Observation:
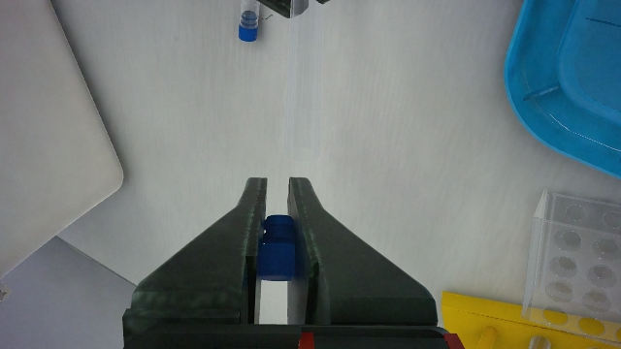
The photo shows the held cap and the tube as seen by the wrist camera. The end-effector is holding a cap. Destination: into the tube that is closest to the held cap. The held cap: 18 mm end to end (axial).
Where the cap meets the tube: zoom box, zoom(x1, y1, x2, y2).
zoom(180, 90, 380, 290)
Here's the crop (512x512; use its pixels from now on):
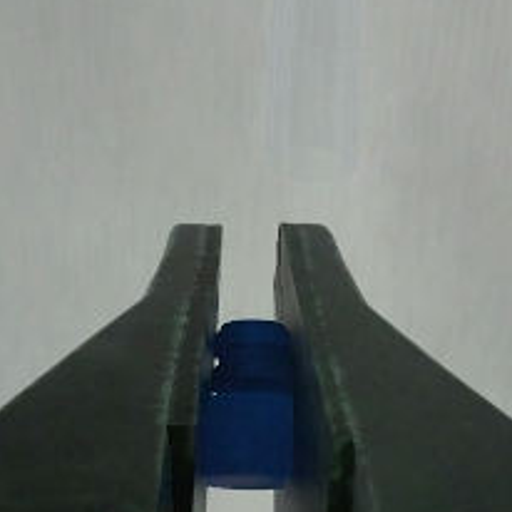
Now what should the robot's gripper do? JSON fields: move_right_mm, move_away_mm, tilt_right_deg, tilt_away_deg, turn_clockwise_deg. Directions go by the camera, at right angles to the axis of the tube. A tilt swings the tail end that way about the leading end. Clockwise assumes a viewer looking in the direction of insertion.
{"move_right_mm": 5.9, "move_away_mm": 3.1, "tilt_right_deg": -2, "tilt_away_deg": -2, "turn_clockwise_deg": 0}
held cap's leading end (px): [254, 327]
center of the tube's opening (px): [310, 162]
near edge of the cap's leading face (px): [253, 316]
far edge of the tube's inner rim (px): [309, 178]
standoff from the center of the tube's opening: 23 mm
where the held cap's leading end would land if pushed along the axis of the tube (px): [263, 150]
